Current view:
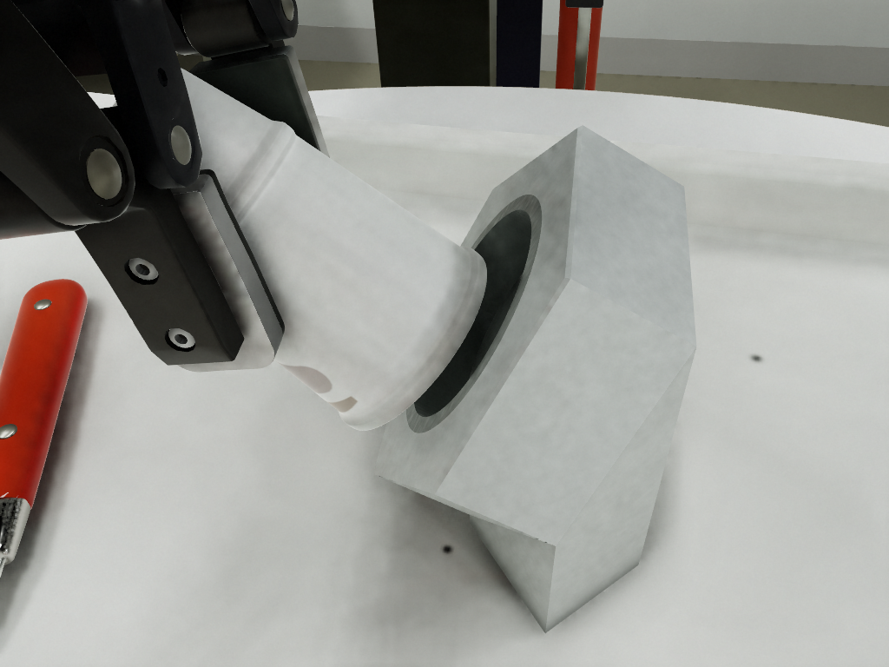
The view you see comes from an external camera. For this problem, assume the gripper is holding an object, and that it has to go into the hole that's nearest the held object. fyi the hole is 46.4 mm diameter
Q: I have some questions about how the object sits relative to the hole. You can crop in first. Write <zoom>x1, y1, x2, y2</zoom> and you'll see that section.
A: <zoom>240, 50, 750, 560</zoom>
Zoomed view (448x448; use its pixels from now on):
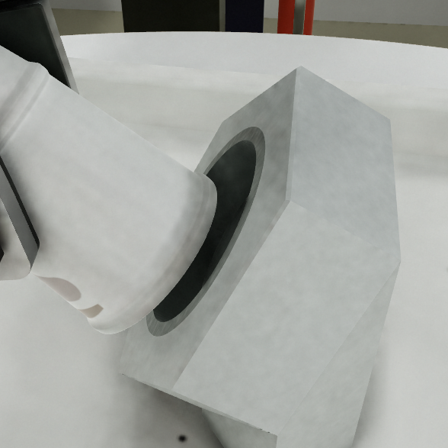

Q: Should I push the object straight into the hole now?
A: No. Tilt the object's back end 10° toward the bottom of the picture and 8° away from the viewer, pivoting on its leading end. Move the object 10.1 mm toward the top of the picture and 9.8 mm toward the viewer. Then guide it straight in.

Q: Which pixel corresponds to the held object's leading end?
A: [153, 253]

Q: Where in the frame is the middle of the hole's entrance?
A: [200, 229]

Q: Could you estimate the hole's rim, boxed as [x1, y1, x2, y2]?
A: [153, 140, 255, 322]

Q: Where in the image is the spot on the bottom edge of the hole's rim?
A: [156, 319]

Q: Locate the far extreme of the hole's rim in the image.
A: [178, 221]

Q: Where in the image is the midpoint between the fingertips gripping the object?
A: [29, 203]

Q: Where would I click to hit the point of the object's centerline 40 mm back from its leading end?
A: [17, 153]

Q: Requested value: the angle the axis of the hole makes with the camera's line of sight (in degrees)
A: 74°

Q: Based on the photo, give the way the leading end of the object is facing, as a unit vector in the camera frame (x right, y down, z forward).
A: [0.74, 0.56, 0.38]

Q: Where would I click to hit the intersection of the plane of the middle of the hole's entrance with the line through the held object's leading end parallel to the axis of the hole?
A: [172, 263]

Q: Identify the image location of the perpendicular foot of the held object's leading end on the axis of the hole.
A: [180, 219]
